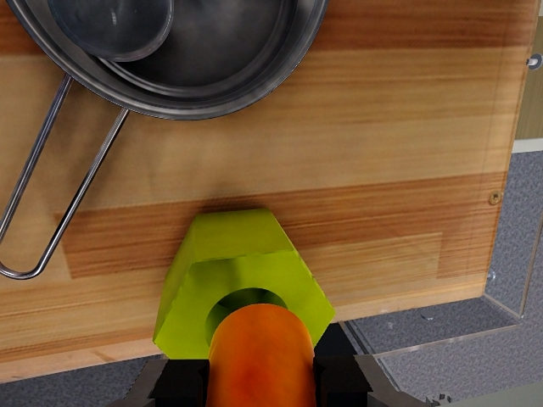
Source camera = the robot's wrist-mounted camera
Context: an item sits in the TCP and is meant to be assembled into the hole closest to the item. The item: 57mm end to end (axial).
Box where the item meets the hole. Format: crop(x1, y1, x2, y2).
crop(140, 197, 350, 407)
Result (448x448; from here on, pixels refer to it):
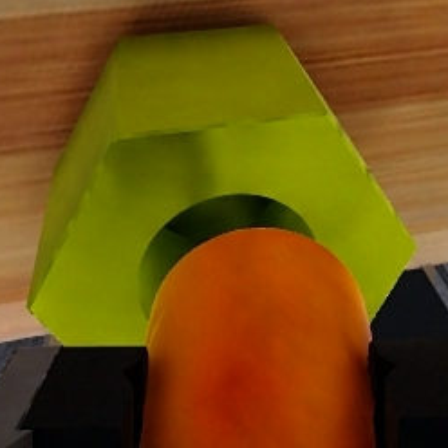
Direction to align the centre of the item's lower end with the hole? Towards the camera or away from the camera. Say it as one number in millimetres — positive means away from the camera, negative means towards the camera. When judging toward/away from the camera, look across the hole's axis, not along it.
5.7
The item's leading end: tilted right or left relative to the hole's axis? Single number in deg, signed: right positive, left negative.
8
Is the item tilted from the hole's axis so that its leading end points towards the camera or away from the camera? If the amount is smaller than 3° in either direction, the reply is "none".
away
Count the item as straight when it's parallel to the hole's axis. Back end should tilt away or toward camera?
away
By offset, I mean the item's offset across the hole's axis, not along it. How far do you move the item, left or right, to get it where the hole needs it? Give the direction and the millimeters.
2.5 mm left
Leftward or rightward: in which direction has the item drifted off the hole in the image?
Rightward
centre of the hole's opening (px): (232, 278)
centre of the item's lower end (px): (261, 328)
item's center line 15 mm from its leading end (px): (262, 408)
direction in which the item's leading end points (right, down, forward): [-0.04, -0.20, 0.98]
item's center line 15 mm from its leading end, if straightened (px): (282, 418)
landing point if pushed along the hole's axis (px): (241, 246)
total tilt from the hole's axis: 12°
